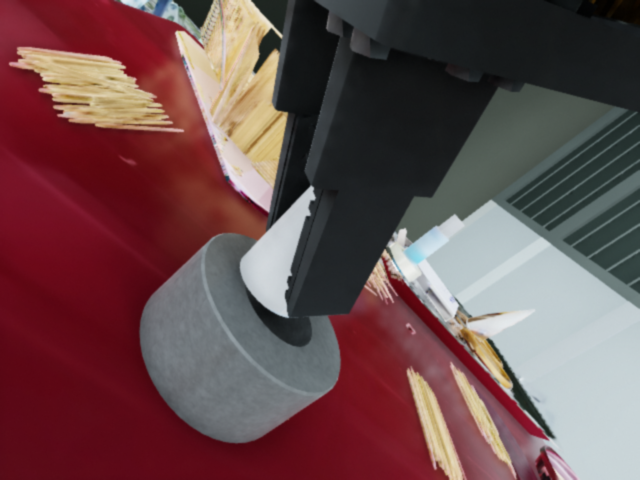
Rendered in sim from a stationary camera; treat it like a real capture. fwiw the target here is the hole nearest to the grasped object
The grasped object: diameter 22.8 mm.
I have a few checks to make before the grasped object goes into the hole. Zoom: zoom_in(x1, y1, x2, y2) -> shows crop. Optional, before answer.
zoom_in(180, 200, 370, 390)
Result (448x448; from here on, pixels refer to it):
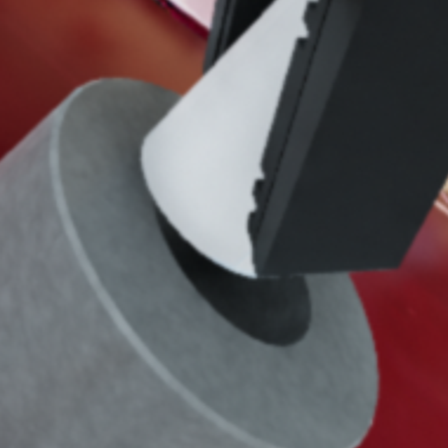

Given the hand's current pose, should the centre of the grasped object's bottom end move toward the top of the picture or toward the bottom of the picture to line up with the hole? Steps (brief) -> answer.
Leading end at [220, 197], hole at [236, 246]
Gap along the axis ≈ 1.6 mm
Pushed straight in, it lands at [210, 205]
Its miss has a component of 47.8 px toward the top of the picture
Scale that way ≈ 8.44 px/mm
Offset = 47.8 / 8.44 = 5.7 mm
Answer: down

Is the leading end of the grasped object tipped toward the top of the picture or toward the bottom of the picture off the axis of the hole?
down

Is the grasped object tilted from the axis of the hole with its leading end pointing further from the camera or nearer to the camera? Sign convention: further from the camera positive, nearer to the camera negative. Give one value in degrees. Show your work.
Leading end at [220, 197]
10 mm back along its center line: [274, 143]
If it were straight, that would be at [280, 147]
The difference has a component of 2.5 px nearer to the camera
At about 3.1 px/mm, that's 2.5 / 3.1 = 0.8 mm
Its tail end leans asin(0.8 / 10) = 5° that way, so its leading end points further from the camera
Answer: 5

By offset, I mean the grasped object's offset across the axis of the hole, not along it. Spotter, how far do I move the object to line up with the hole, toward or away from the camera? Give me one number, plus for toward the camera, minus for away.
+1.6 mm

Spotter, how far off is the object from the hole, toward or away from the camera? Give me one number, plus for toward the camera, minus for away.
-1.6 mm
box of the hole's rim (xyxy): [152, 156, 311, 345]
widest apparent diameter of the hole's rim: 224 px
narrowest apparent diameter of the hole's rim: 103 px
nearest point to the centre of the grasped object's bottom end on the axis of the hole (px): [245, 238]
